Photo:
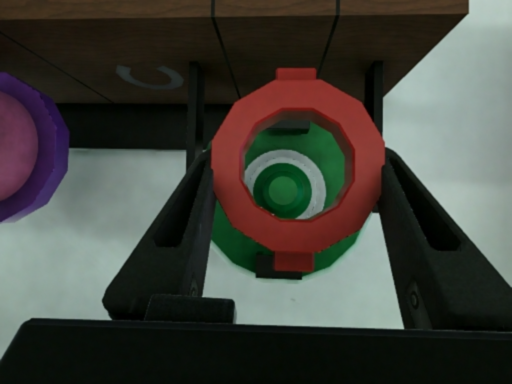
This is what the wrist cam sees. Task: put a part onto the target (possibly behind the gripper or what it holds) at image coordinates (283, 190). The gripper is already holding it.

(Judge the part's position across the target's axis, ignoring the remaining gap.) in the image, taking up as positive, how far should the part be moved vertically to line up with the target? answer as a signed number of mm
-7.4 mm
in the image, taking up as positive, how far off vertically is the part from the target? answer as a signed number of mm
+7.4 mm
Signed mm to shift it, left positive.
3.7 mm
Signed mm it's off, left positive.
-3.7 mm
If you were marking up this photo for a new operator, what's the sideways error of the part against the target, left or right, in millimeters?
Right, 3.7 mm
